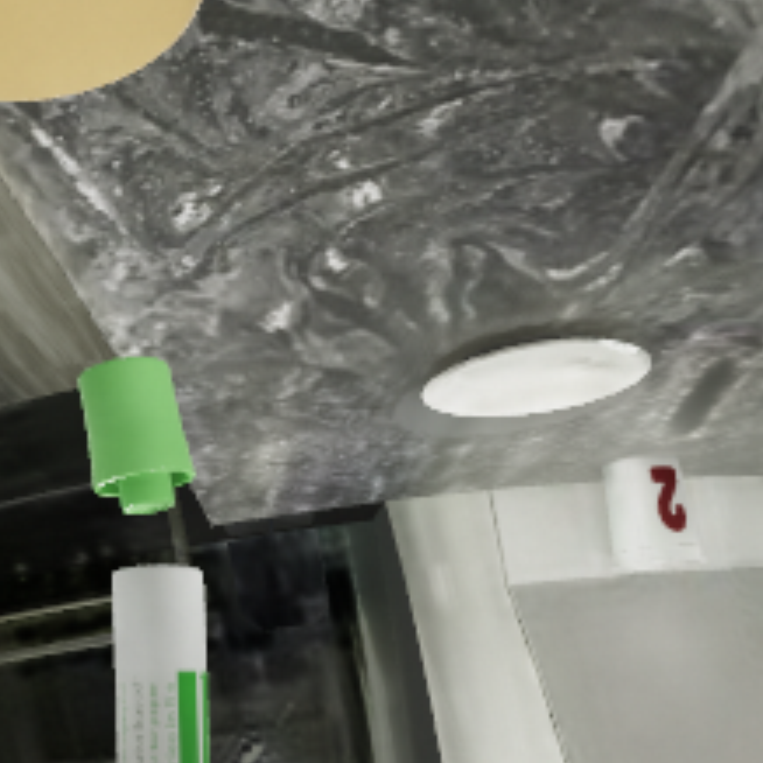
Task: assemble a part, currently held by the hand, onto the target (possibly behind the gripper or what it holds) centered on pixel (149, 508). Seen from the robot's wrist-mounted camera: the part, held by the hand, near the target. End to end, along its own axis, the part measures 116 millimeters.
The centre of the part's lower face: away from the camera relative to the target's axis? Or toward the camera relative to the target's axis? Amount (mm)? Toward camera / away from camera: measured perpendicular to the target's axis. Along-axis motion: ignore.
Unclear from this view: somewhere between 4.0 mm toward and 10.0 mm away. I'd look again from closer, or from another side.
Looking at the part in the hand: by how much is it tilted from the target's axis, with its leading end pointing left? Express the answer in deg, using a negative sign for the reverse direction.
-7
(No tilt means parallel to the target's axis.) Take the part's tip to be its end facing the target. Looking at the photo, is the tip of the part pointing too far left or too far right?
It's pointing too far right.
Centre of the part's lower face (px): [157, 571]
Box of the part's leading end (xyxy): [111, 564, 202, 577]
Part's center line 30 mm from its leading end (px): [162, 731]
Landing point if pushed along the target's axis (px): [147, 514]
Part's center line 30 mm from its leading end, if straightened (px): [182, 729]
